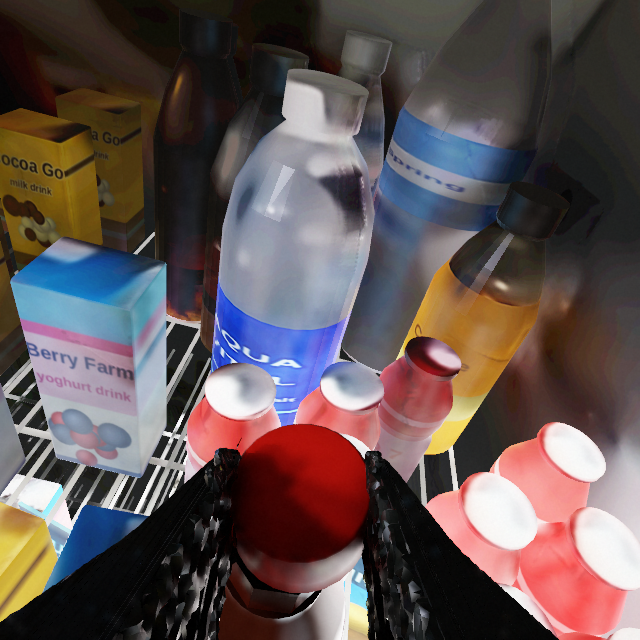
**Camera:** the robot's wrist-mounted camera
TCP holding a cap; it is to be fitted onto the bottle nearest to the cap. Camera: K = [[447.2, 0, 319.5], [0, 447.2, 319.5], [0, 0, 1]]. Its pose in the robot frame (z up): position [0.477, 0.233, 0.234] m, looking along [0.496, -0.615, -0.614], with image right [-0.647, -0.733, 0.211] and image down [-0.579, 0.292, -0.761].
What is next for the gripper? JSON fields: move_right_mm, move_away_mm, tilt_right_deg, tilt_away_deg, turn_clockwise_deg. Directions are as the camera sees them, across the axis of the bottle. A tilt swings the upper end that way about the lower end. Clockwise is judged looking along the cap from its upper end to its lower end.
{"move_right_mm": -2.5, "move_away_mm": -3.2, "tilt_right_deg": 8, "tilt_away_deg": 9, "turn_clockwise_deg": 0}
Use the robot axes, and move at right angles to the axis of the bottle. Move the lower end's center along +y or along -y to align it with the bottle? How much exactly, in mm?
+y, 4.0 mm
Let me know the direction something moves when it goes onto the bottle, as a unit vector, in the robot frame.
[0.00, 0.00, -1.00]
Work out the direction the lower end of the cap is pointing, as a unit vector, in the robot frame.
[-0.04, -0.21, -0.98]
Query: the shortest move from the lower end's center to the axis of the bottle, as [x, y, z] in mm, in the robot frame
[0.4, 4.0, 0.0]
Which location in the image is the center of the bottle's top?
(282, 535)
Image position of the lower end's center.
(301, 515)
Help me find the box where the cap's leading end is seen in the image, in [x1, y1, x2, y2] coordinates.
[232, 452, 370, 592]
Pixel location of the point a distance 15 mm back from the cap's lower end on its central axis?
(301, 485)
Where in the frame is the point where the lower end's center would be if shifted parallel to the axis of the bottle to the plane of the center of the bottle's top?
(297, 526)
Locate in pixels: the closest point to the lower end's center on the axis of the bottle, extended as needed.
(286, 523)
